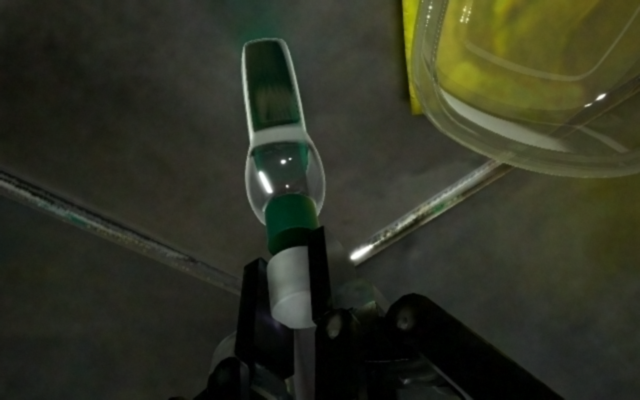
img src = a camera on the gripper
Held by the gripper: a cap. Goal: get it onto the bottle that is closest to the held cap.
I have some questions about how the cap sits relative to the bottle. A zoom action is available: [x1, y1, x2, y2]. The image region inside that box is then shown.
[220, 220, 370, 370]
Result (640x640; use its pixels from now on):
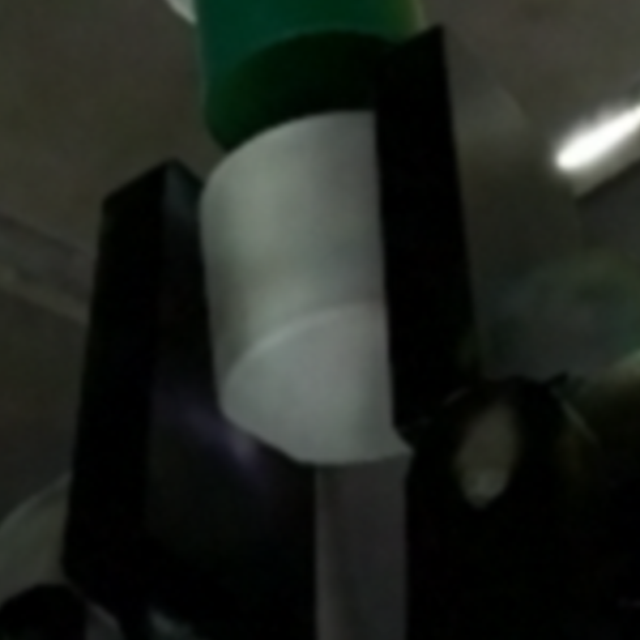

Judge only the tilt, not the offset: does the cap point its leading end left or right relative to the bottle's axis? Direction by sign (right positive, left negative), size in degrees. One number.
0

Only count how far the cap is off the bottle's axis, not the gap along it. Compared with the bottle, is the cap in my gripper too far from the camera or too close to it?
It's too far from the camera.

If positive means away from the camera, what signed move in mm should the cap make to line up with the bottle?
-4.1 mm

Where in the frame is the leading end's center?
(334, 197)

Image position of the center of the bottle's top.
(321, 102)

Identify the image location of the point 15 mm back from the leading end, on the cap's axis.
(359, 350)

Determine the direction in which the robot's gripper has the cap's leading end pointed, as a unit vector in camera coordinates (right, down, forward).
[-0.17, -0.69, 0.71]

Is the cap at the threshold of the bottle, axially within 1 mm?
No

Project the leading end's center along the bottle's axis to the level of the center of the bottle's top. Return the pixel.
(323, 131)
